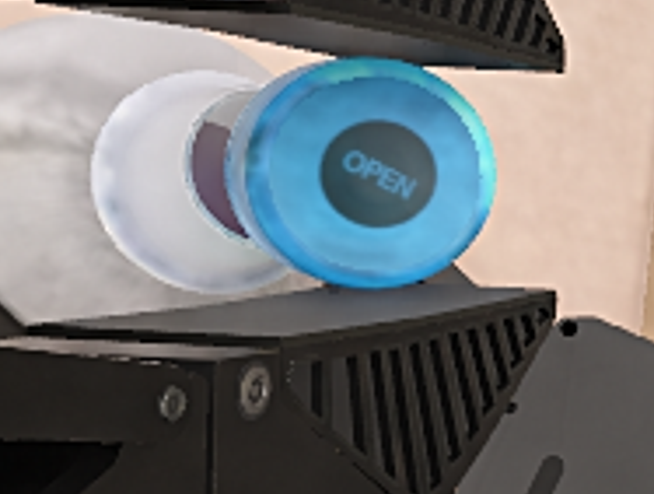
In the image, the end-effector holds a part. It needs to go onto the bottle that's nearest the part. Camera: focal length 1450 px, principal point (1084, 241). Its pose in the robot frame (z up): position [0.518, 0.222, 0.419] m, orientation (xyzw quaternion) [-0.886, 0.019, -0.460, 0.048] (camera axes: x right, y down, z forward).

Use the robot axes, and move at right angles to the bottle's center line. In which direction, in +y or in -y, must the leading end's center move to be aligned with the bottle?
+y
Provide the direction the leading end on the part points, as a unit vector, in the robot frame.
[0.30, 0.17, -0.94]
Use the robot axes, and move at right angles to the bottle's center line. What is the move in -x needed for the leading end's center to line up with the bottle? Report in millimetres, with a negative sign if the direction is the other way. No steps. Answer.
+3.3
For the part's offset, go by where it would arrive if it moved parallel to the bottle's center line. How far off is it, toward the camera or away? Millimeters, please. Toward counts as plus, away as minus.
-2.4 mm
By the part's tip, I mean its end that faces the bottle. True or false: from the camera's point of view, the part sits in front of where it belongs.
False
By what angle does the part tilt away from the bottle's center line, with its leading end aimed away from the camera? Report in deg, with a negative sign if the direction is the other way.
+19.7
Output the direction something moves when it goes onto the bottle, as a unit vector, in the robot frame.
[0.00, 0.00, -1.00]
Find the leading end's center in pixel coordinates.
(352, 170)
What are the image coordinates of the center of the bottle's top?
(271, 168)
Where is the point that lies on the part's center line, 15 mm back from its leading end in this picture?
(376, 173)
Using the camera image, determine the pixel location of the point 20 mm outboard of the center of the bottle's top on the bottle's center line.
(344, 149)
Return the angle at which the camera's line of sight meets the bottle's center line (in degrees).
27.0°
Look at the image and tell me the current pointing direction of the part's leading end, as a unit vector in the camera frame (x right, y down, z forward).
[-0.60, -0.06, 0.79]
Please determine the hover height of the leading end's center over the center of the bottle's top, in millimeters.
15.9 mm
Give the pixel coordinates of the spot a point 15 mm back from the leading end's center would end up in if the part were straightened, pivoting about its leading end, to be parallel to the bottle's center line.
(411, 156)
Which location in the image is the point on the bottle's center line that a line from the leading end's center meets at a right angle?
(328, 153)
